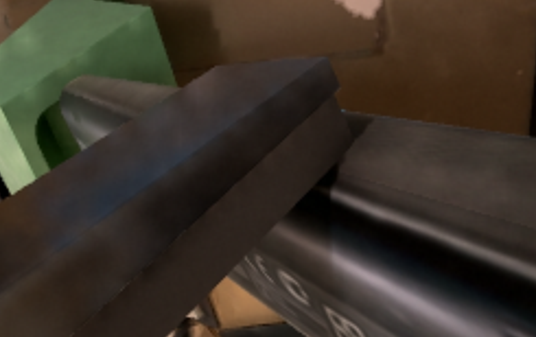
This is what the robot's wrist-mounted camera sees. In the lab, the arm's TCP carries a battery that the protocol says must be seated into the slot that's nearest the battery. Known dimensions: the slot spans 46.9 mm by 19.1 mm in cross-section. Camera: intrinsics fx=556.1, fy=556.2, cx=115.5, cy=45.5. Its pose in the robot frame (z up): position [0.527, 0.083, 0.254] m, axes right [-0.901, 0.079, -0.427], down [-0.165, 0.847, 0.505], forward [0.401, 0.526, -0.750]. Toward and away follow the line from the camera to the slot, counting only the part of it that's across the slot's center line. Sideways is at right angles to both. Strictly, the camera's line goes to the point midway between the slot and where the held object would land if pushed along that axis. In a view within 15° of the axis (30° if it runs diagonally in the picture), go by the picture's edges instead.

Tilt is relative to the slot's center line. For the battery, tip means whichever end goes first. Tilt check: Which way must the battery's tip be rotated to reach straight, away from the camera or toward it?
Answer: The tip must be rotated 20° toward the camera.

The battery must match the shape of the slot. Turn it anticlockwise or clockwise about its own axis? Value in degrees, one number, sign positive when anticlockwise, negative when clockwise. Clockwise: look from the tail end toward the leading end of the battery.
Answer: 0

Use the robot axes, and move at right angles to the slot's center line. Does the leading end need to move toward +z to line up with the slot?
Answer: Yes

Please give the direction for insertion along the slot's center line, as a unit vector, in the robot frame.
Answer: [0.88, 0.25, -0.39]

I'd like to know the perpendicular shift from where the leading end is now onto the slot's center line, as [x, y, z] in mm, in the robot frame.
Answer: [1.7, 8.7, 9.4]

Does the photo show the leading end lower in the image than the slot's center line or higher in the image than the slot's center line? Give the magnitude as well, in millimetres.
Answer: Higher, 13 mm

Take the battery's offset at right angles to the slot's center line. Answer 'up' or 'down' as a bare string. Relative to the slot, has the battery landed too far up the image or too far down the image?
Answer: up

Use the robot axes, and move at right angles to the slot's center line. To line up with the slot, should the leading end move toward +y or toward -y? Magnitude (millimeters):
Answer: +y, 9 mm

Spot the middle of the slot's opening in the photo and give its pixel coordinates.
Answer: (68, 156)

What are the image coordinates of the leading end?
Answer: (97, 132)

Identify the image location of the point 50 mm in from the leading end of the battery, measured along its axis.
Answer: (146, 155)

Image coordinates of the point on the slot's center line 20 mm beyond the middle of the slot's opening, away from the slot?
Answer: (97, 171)

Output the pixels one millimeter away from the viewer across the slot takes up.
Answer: 2.0

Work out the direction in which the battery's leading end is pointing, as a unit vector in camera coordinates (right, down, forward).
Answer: [-0.33, 0.01, 0.95]

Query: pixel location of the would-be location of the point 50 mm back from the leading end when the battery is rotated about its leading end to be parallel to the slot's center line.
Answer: (189, 172)

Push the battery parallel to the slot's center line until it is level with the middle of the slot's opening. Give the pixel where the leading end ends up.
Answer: (81, 125)
